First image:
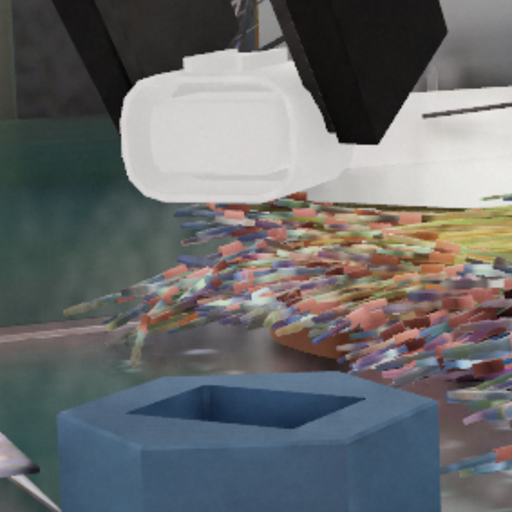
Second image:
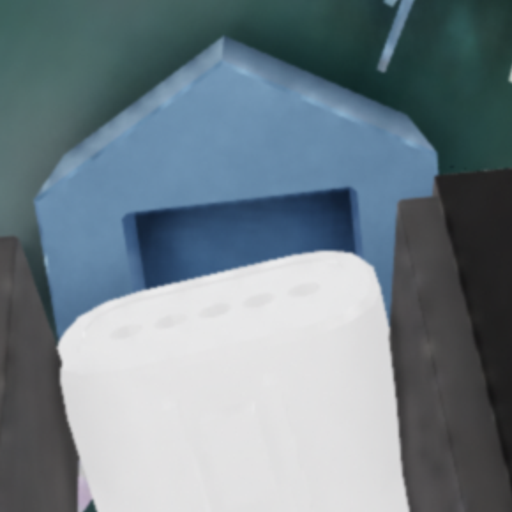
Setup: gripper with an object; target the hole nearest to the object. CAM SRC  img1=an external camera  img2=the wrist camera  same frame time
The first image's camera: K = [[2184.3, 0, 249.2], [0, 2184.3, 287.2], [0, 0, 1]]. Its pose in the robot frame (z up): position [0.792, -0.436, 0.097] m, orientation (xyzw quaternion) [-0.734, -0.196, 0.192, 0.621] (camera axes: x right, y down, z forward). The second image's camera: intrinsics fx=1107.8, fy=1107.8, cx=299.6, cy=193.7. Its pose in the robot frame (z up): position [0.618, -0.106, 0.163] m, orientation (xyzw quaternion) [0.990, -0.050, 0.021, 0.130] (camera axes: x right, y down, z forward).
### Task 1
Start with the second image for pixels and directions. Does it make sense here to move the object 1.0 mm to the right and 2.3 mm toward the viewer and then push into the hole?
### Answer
No. That move goes the wrong way. Twist the object 7° clockwise, as seen from its tail end. Shift the object 1.0 mm to the right and 2.3 mm away from the viewer. Then guide it straight in.

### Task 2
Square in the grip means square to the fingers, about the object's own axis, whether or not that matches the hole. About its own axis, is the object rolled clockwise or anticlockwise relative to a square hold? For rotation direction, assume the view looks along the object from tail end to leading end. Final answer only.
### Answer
anticlockwise
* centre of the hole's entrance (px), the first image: (246, 405)
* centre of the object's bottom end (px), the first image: (242, 192)
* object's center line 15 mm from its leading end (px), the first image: (238, 95)
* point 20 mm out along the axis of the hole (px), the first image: (241, 278)
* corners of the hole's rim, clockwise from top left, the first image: (124, 413), (205, 384), (368, 398), (292, 429)
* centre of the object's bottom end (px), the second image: (243, 375)
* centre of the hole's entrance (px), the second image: (250, 287)
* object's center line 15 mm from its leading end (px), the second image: (244, 449)
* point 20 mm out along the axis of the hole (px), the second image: (251, 346)
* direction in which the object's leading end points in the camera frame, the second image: [-0.06, -0.27, 0.96]
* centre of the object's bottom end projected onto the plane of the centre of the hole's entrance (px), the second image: (242, 270)
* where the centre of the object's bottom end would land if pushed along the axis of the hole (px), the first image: (250, 402)
